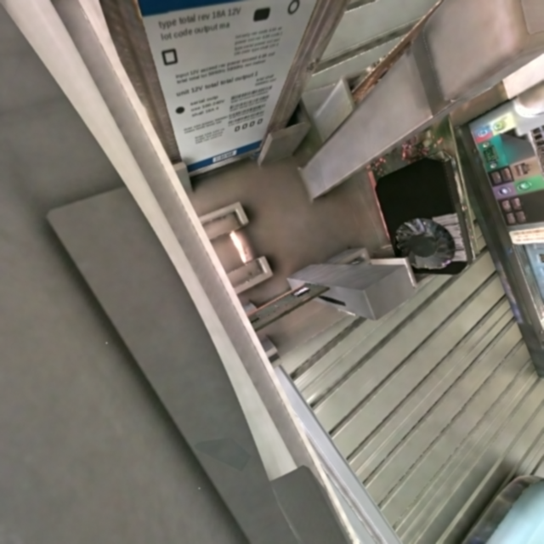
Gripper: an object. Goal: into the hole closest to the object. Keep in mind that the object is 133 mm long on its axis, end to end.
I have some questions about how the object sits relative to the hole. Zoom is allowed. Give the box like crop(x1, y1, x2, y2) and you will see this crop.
crop(230, 230, 360, 360)
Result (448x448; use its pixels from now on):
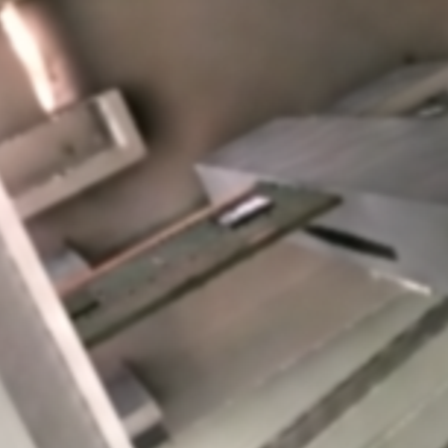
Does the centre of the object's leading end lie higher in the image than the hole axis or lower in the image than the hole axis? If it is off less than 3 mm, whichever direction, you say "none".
Higher
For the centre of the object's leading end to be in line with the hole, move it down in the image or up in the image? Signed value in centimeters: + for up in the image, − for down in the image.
-1.2
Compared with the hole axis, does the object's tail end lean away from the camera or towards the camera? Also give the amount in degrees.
0°
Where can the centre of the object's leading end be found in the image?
(297, 189)
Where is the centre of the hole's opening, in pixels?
(342, 239)
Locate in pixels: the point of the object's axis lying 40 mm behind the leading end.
(111, 293)
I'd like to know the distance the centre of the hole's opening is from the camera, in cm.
13.6 cm
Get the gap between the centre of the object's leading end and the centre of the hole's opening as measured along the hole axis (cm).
0.2 cm
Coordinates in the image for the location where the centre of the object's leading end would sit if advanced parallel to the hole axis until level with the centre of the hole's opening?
(304, 185)
